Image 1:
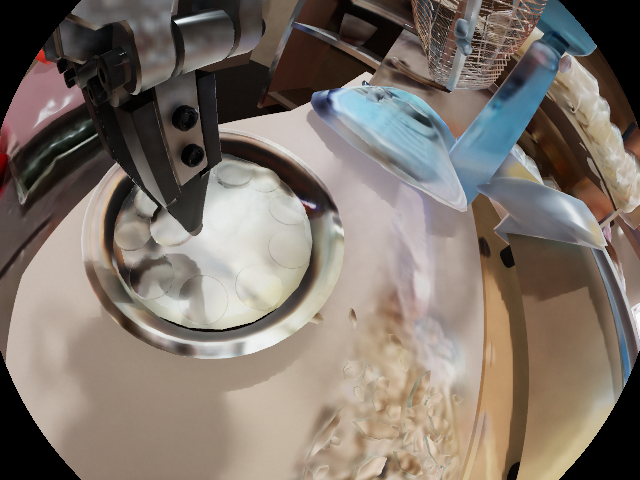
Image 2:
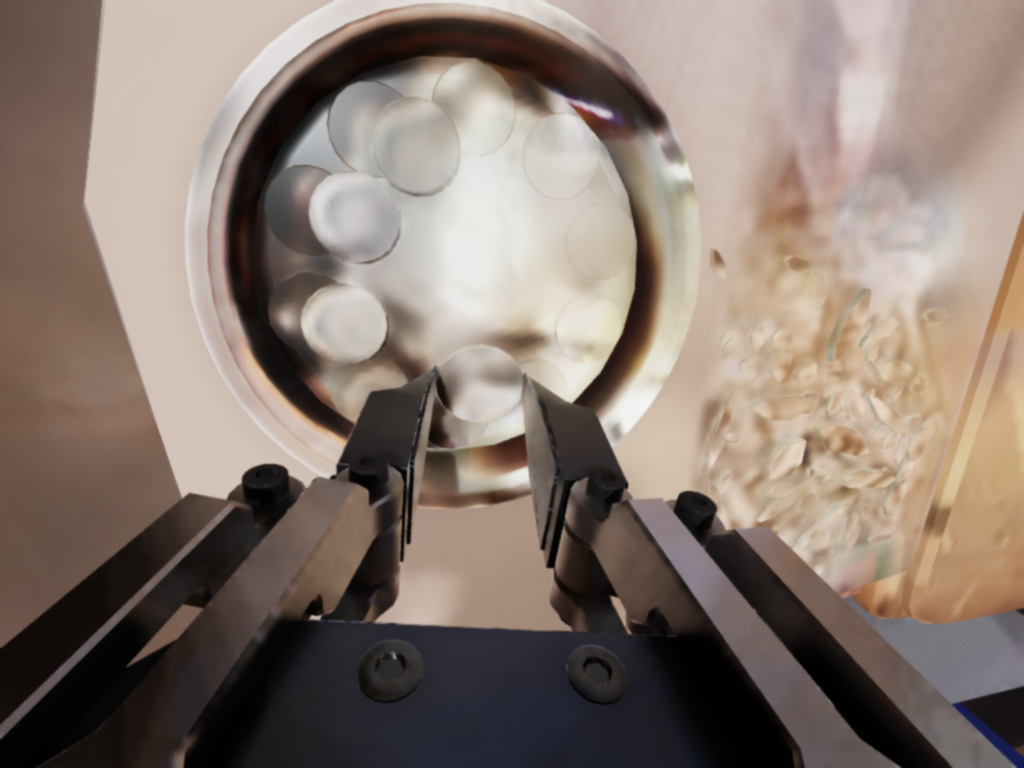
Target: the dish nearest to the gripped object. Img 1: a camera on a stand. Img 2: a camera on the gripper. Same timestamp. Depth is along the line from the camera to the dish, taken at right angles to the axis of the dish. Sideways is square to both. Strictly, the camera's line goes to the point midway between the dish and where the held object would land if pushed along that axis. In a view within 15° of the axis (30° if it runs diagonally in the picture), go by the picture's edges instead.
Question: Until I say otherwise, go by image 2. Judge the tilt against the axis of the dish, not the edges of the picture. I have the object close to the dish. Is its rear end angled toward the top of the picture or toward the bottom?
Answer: Bottom

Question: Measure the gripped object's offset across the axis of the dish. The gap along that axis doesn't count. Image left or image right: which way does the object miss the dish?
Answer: Image left

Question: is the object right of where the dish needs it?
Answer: no

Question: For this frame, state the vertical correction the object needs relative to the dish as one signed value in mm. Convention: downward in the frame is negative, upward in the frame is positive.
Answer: +26.0 mm

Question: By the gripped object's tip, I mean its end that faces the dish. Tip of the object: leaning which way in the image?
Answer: Right

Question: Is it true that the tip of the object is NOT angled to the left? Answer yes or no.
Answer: yes
